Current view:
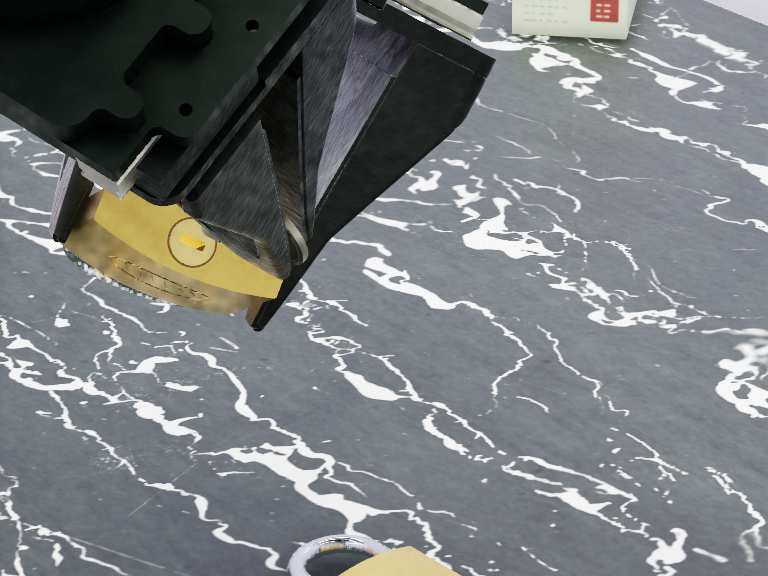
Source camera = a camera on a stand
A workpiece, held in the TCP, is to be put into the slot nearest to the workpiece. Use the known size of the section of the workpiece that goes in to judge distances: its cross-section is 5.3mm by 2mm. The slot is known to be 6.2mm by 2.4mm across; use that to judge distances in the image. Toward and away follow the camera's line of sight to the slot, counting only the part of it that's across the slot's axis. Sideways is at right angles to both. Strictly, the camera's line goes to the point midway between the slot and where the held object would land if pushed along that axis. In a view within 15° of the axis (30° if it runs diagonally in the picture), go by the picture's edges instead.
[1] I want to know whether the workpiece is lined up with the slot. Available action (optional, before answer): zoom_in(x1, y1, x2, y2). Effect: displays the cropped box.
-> zoom_in(100, 180, 230, 310)
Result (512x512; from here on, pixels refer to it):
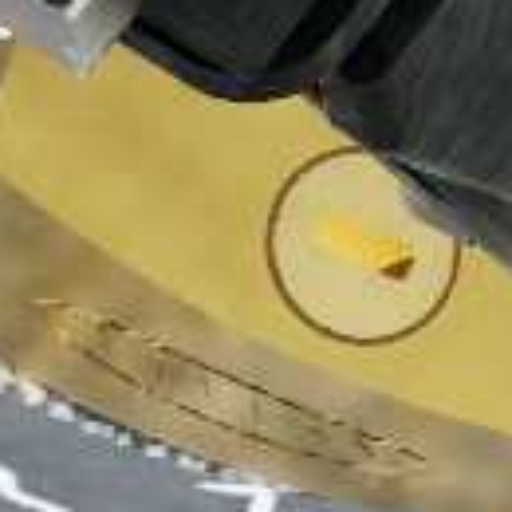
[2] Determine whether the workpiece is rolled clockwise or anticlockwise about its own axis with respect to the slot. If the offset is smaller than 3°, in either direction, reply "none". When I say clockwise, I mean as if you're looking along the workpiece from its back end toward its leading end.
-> Clockwise
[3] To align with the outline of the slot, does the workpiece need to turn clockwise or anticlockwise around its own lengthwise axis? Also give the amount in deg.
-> 23° anticlockwise
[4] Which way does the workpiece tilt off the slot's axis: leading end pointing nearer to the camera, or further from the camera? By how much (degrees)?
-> Hard to tell from this view: probably between 25° nearer and 9° further. I'd look again from closer, or from another side.
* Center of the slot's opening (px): [364, 245]
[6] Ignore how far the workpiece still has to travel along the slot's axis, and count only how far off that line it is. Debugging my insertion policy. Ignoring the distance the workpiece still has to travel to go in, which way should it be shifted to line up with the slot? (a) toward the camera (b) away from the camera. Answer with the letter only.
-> b
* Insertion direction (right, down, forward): [-0.35, 0.10, 0.93]
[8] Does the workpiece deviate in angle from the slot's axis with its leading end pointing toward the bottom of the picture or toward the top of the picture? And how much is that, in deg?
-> Can't tell exactly from this view: probably between 26° up and 8° down. A closer look or another angle would help.
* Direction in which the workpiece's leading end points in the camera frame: [-0.48, 0.00, 0.88]
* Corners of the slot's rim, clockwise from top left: [323, 206], [419, 247], [405, 284], [309, 243]
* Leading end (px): [414, 196]
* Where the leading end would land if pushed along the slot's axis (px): [262, 264]
